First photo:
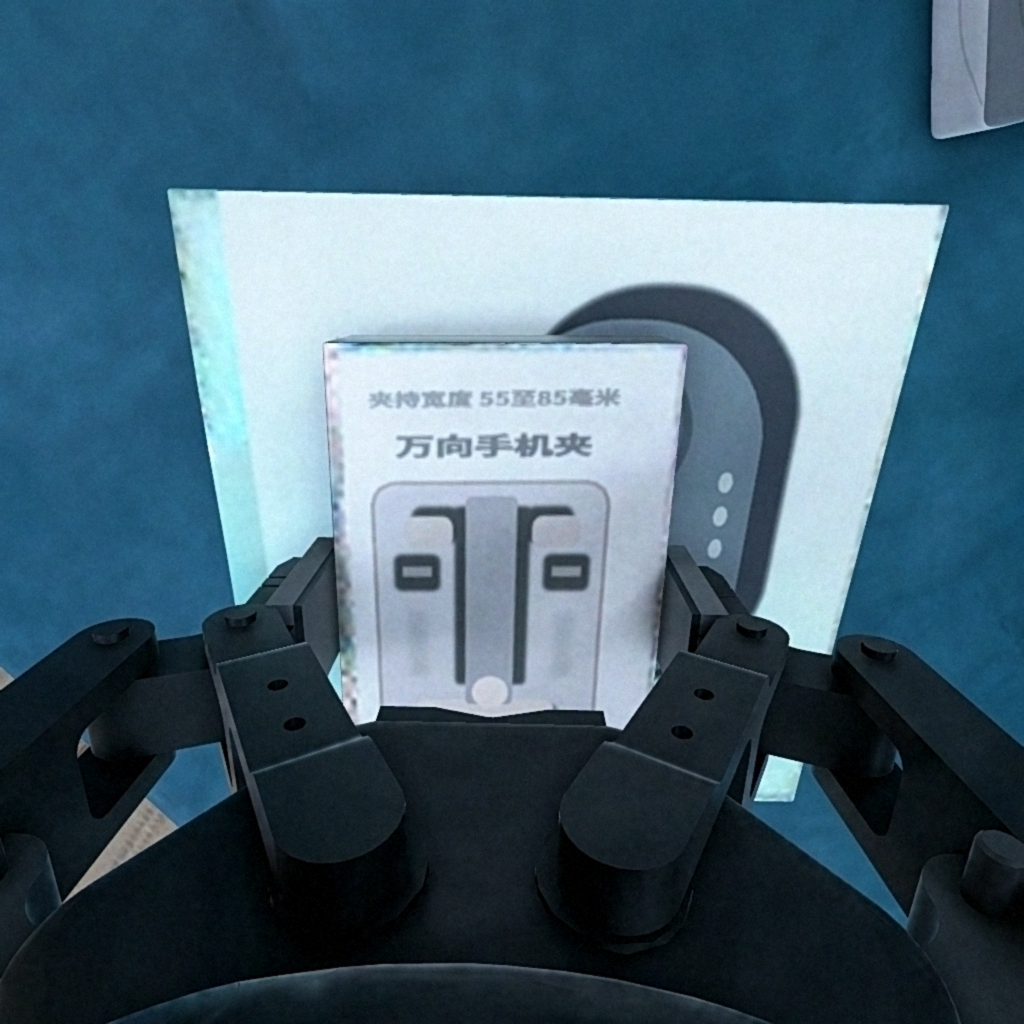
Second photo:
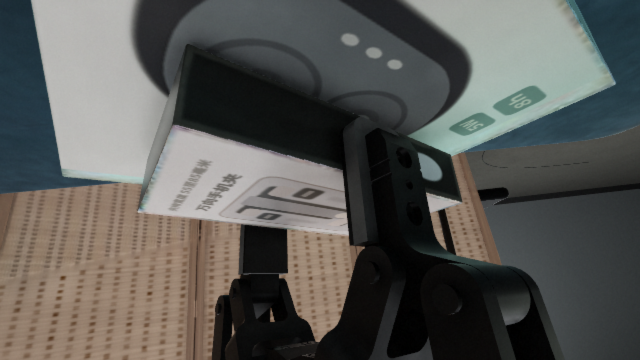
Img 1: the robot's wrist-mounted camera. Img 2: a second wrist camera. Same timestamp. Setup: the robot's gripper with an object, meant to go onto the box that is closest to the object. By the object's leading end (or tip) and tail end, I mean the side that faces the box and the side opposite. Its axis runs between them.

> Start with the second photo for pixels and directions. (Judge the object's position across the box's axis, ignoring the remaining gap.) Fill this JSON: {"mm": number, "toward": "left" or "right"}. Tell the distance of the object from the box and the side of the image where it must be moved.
{"mm": 5.3, "toward": "right"}
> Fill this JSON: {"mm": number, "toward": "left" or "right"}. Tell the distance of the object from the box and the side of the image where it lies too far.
{"mm": 5.3, "toward": "left"}
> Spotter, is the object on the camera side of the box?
No
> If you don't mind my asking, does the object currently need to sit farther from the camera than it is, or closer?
closer
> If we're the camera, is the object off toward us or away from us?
away from us
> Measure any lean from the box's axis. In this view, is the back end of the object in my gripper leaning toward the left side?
Yes
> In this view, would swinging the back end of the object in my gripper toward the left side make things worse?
Yes
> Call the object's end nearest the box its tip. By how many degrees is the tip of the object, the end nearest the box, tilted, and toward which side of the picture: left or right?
3° to the right
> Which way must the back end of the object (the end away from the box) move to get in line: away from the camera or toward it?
Away from the camera
